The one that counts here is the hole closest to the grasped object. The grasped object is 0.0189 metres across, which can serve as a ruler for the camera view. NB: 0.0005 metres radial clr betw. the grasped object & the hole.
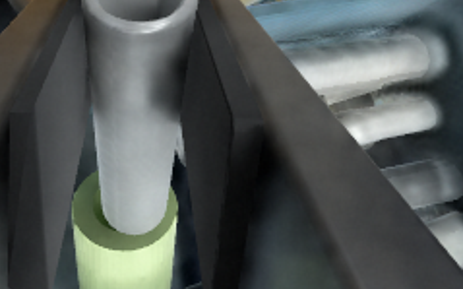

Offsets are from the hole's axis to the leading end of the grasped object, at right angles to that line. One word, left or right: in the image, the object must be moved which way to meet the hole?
left

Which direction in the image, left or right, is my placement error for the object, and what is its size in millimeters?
Right, 2.8 mm

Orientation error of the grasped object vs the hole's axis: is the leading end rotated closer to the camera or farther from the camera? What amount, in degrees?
farther, 15°

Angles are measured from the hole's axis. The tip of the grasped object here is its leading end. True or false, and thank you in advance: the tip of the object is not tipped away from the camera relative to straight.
False

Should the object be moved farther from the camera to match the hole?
Yes

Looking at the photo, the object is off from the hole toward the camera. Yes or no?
Yes

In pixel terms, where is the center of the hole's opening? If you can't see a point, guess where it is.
[124, 202]

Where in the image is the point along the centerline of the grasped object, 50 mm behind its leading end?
[136, 102]

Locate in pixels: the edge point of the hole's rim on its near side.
[124, 231]

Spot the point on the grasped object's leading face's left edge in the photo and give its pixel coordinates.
[101, 202]

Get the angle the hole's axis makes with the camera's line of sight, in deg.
38°

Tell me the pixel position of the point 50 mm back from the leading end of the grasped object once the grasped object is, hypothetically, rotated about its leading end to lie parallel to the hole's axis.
[135, 61]
